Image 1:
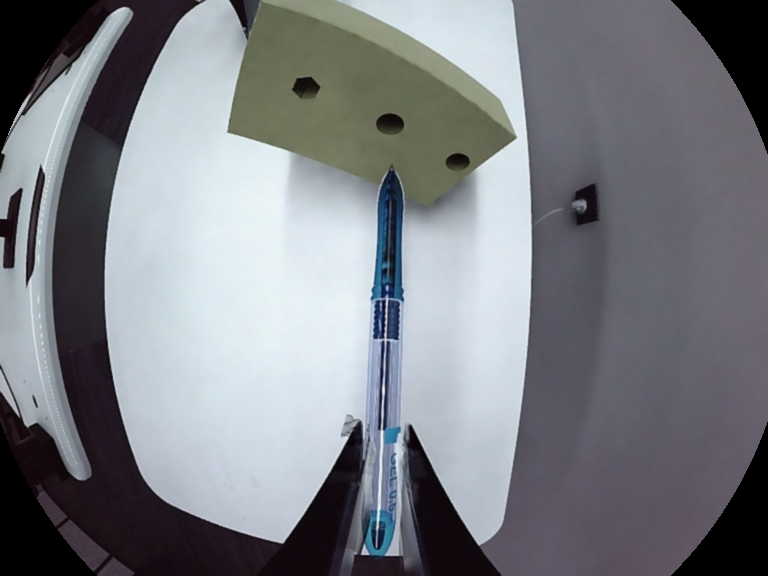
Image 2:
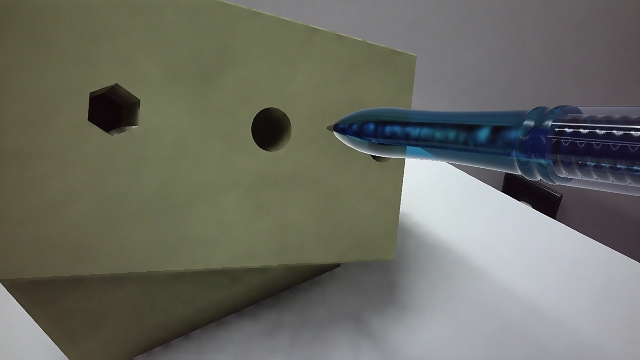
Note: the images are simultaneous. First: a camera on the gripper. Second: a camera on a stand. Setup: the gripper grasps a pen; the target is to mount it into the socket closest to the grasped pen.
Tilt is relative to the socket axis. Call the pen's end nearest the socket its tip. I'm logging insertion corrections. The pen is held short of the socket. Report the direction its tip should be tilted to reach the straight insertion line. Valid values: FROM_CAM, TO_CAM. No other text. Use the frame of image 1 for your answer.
FROM_CAM
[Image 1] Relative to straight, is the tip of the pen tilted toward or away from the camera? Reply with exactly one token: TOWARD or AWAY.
TOWARD
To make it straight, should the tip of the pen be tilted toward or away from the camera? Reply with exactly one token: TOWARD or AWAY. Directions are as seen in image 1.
AWAY
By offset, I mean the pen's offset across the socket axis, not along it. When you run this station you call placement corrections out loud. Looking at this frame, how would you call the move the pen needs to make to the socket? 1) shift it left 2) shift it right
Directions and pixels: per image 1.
1
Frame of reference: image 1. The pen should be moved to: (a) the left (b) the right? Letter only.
a
